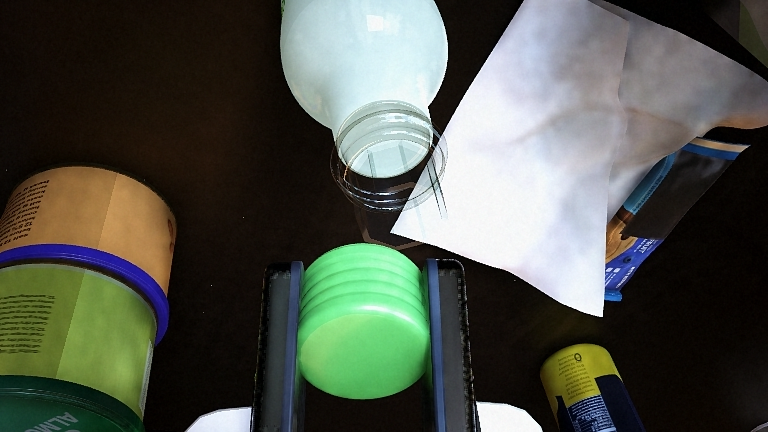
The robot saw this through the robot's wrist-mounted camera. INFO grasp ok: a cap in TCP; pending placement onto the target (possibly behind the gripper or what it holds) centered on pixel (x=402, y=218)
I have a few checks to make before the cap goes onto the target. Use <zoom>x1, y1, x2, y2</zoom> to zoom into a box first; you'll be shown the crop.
<zoom>210, 100, 530, 420</zoom>
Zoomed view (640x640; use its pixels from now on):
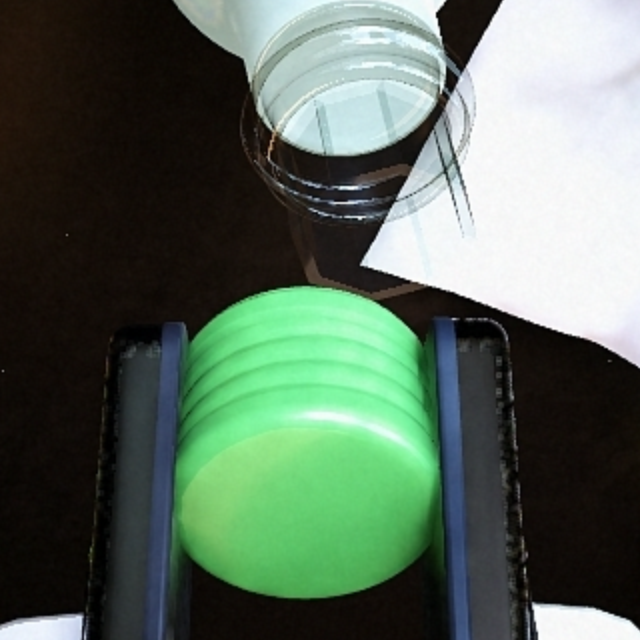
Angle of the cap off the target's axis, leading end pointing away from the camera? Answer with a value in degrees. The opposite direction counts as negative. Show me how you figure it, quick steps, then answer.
If it were straight, the cap would be seen about 51° from end-on
It's seen about 43° from end-on
Its tail end leans 51 - 43 = 8° nearer to the camera, so its leading end points further from the camera
Answer: 8
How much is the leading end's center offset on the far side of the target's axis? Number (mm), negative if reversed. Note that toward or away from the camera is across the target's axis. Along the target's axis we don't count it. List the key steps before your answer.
Leading end at [305, 380], target at [385, 236]
Gap along the axis ≈ 14.7 mm
Pushed straight on, it lands at [290, 275]
Its miss has a component of 20.5 px further from the camera
Scale that way ≈ 6.48 px/mm
Offset = 20.5 / 6.48 = 3.2 mm
Answer: 3.2
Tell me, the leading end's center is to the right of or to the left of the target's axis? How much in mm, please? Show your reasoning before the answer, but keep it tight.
Leading end at [305, 380], target at [385, 236]
Gap along the axis ≈ 14.7 mm
Pushed straight on, it lands at [290, 275]
Its miss has a component of 100.2 px to the left
Scale that way ≈ 9.27 px/mm
Offset = 100.2 / 9.27 = 10.8 mm
Answer: left, 10.8 mm
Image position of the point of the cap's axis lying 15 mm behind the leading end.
[305, 495]
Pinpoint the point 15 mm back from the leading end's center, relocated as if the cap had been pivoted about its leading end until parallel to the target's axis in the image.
[324, 507]
